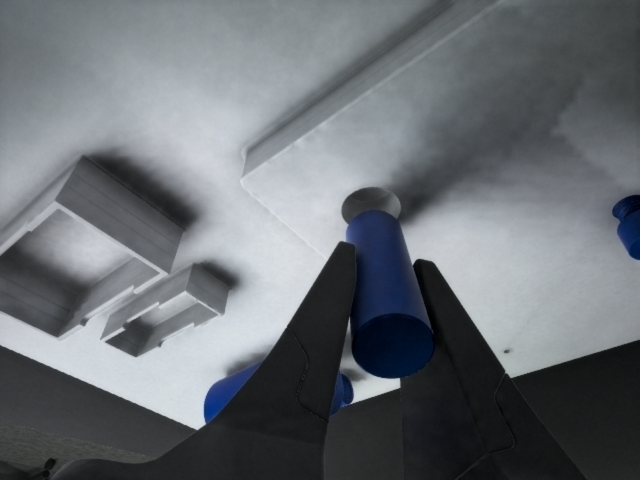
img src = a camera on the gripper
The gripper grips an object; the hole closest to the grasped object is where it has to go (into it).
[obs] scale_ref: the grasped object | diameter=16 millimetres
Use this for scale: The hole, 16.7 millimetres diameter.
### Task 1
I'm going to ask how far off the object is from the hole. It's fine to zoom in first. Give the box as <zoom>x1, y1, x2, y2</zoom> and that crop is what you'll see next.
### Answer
<zoom>190, 140, 500, 450</zoom>
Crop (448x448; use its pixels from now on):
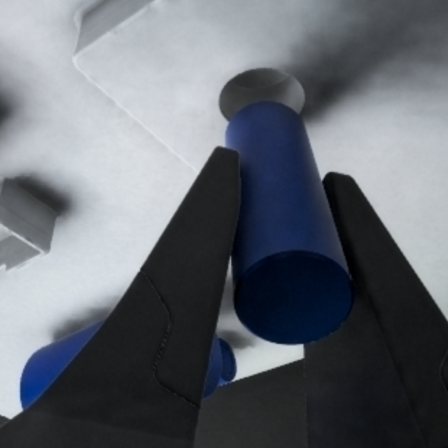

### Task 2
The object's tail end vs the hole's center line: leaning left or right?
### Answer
right

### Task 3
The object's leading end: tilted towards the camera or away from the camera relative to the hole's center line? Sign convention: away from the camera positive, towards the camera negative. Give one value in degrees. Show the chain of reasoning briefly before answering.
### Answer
Leading end at (265, 137)
30 mm back along its center line: (279, 222)
If it were straight, that would be at (276, 265)
The difference has a component of 34.8 px towards the camera
At about 3.66 px/mm, that's 34.8 / 3.66 = 9.5 mm
Its tail end leans asin(9.5 / 30) = 18° that way, so its leading end points away from the camera
=> +18

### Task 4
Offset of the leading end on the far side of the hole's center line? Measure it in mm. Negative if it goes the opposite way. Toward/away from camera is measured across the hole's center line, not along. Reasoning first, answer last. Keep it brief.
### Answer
Leading end at (265, 137), hole at (261, 101)
Gap along the axis ≈ 6.1 mm
Pushed straight in, it lands at (263, 116)
Its miss has a component of 14.5 px away from the camera
Scale that way ≈ 3.64 px/mm
Offset = 14.5 / 3.64 = 4.0 mm
=> +4.0
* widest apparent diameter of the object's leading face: 82 px
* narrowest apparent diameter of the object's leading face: 72 px
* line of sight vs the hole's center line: 42 degrees
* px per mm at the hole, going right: 5.0
